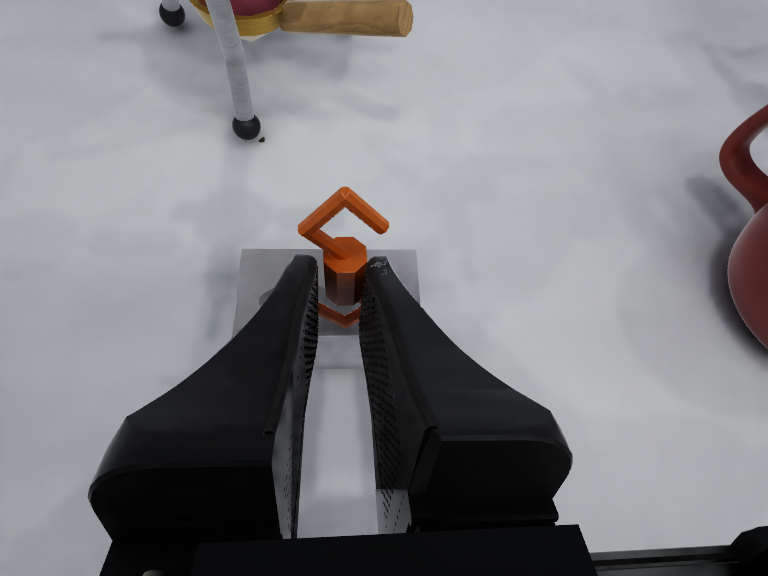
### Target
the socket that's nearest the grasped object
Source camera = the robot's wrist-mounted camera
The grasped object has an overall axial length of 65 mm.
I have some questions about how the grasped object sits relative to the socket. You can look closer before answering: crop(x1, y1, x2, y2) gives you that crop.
crop(220, 170, 480, 430)
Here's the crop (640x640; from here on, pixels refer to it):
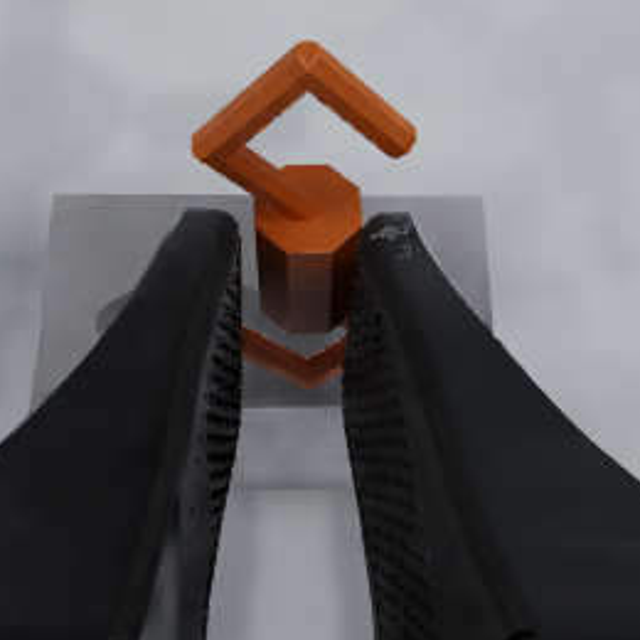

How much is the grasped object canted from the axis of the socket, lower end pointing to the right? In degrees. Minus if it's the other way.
-1

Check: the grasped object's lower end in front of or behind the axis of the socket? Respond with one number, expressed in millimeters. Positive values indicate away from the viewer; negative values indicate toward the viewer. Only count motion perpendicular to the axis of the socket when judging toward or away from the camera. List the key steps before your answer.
Lower end at (308, 380), socket at (193, 321)
Gap along the axis ≈ 2.4 mm
Pushed straight in, it lands at (308, 386)
Its miss has a component of 79.0 px toward the viewer
Scale that way ≈ 6.67 px/mm
Offset = 79.0 / 6.67 = 11.8 mm
Answer: -11.8

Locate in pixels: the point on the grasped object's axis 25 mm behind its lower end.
(308, 287)

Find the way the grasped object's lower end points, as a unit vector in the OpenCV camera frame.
[-0.07, 0.50, 0.86]

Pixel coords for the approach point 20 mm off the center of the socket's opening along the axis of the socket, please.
(178, 253)

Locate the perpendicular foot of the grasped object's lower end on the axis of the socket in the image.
(191, 314)
